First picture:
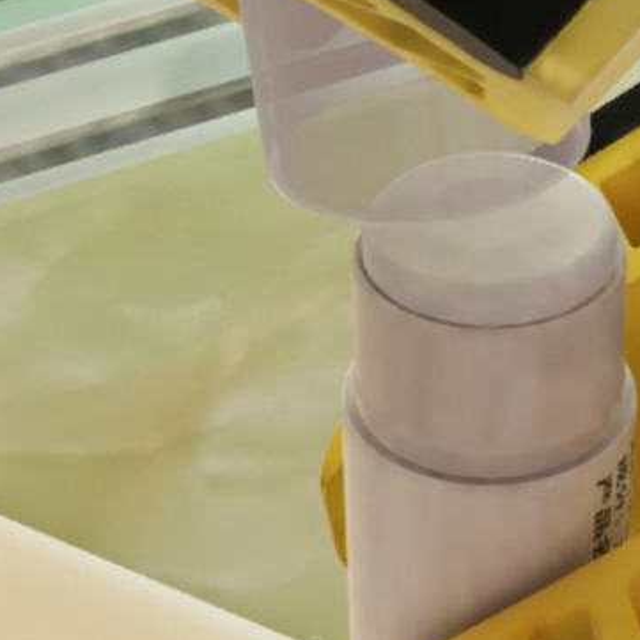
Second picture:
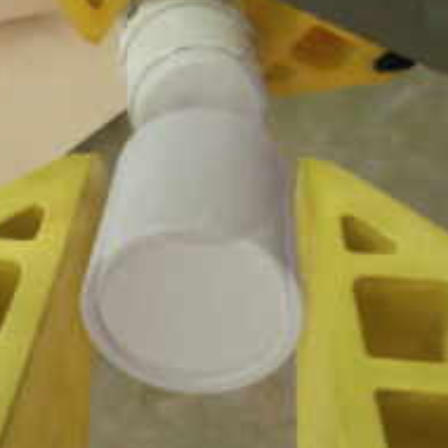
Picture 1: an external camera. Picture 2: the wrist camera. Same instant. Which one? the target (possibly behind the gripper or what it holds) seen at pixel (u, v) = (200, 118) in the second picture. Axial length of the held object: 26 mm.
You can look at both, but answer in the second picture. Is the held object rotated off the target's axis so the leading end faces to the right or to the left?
right
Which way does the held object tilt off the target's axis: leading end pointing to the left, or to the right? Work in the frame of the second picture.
right
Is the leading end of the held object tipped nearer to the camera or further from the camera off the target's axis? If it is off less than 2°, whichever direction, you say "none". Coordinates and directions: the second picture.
none
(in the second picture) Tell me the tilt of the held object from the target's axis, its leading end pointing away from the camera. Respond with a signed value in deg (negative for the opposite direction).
1
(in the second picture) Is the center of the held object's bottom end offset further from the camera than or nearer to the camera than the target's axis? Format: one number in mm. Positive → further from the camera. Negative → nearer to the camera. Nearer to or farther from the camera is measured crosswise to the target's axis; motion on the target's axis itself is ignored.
6
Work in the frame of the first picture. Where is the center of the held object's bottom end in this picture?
(428, 149)
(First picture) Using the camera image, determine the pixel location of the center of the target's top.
(488, 211)
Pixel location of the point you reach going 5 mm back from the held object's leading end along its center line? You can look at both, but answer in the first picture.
(421, 91)
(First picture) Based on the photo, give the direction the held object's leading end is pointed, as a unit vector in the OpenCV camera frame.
[0.11, 0.82, 0.56]
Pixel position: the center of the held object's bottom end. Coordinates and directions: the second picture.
(201, 182)
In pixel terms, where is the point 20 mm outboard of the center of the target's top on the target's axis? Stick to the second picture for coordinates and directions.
(213, 198)
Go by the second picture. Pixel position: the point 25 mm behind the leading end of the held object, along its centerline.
(191, 308)
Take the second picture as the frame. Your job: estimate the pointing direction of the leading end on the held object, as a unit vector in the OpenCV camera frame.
[0.09, -0.42, 0.90]
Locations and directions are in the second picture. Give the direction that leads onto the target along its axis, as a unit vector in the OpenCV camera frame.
[-0.04, -0.43, 0.90]
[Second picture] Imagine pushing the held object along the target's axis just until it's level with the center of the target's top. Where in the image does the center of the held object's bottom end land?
(197, 150)
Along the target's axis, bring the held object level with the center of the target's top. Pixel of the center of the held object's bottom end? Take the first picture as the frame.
(430, 237)
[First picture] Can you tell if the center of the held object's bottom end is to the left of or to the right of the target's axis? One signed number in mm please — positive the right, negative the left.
-5
